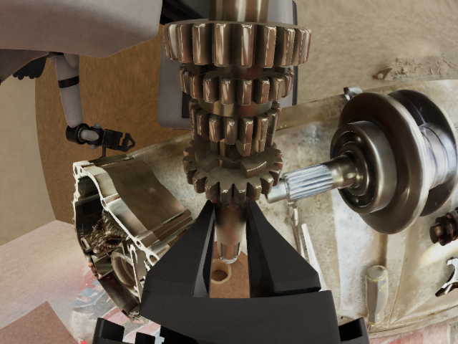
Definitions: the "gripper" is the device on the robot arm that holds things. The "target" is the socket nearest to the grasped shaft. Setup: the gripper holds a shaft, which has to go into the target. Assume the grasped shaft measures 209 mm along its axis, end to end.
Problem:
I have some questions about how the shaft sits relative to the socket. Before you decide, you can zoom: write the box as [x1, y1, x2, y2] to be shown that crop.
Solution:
[170, 190, 270, 290]
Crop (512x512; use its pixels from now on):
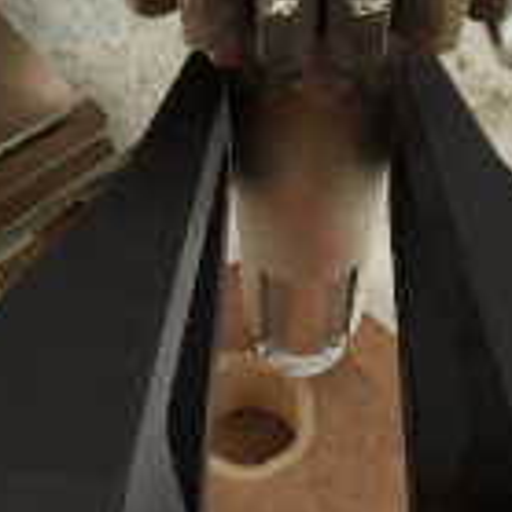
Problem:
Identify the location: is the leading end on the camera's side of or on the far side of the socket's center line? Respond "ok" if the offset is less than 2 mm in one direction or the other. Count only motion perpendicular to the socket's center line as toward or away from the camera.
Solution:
far side
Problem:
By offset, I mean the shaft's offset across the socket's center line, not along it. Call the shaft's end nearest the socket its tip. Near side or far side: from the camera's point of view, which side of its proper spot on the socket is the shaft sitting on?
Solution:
Far side
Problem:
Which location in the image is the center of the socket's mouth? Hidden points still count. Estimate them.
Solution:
(245, 414)
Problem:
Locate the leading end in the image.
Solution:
(300, 336)
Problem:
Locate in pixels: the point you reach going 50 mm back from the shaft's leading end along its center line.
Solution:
(306, 211)
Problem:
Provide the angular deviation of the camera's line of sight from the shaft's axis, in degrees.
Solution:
22 degrees
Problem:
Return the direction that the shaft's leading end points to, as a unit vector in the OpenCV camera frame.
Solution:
[-0.02, 0.71, 0.70]
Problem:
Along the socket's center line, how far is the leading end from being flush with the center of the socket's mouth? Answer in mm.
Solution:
Can't tell exactly at this size: roughly 13 to 36 mm. A closer look would help.
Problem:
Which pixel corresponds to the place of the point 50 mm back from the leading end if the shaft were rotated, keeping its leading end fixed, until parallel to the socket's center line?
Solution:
(304, 214)
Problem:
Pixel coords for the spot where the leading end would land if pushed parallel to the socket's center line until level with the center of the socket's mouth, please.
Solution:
(299, 368)
